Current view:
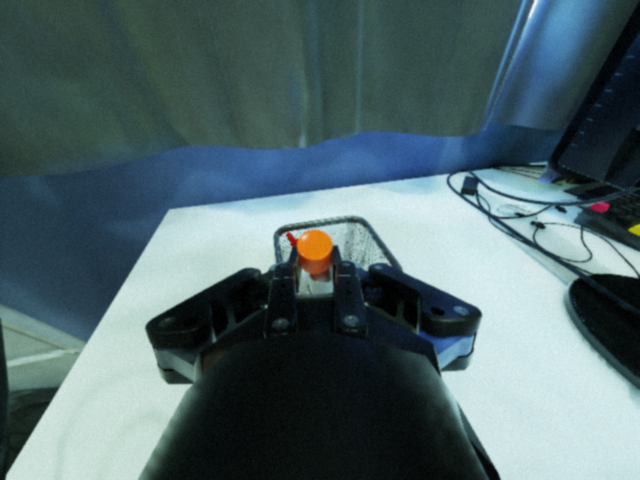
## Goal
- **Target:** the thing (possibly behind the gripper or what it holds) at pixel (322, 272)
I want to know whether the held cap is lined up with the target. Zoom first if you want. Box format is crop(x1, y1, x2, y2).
crop(270, 210, 370, 310)
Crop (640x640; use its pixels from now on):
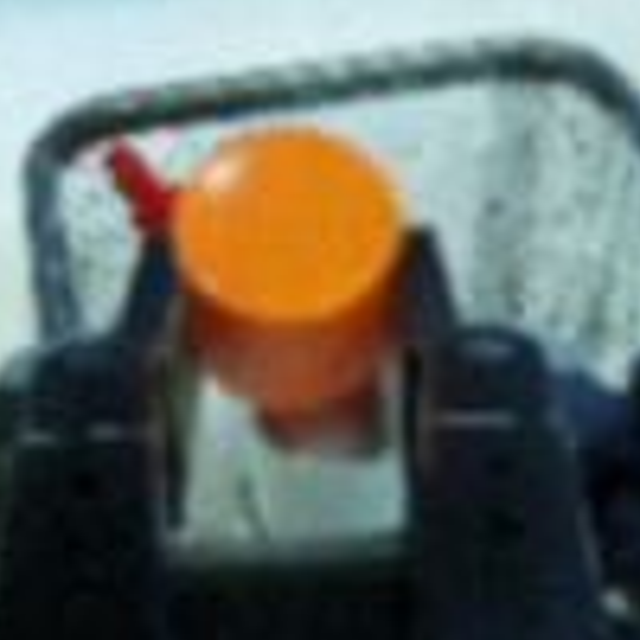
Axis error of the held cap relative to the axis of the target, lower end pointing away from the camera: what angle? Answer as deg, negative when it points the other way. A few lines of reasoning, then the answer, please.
If it were straight, the held cap would be seen about 47° from end-on
It's seen about 26° from end-on
Its rear end leans 47 - 26 = 21° nearer to the camera, so its lower end points further from the camera
Answer: 21
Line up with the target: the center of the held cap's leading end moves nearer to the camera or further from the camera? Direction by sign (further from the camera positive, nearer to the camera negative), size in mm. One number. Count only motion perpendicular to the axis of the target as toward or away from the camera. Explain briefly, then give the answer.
Lower end at (291, 315), target at (338, 397)
Gap along the axis ≈ 8.4 mm
Pushed straight on, it lands at (292, 360)
Its miss has a component of 37.6 px further from the camera
Scale that way ≈ 5.4 px/mm
Offset = 37.6 / 5.4 = 7.0 mm
Answer: -7.0
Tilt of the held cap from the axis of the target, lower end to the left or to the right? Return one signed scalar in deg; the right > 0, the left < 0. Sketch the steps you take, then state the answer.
Lower end at (291, 315)
20 mm back along its center line: (287, 240)
If it were straight, that would be at (285, 194)
The difference has a component of 0.6 px to the right
At about 8.29 px/mm, that's 0.6 / 8.29 = 0.1 mm
Its rear end leans asin(0.1 / 20) = 0° that way
Answer: 0
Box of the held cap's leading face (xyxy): [188, 225, 394, 411]
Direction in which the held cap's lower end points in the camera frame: [0.01, 0.52, 0.85]
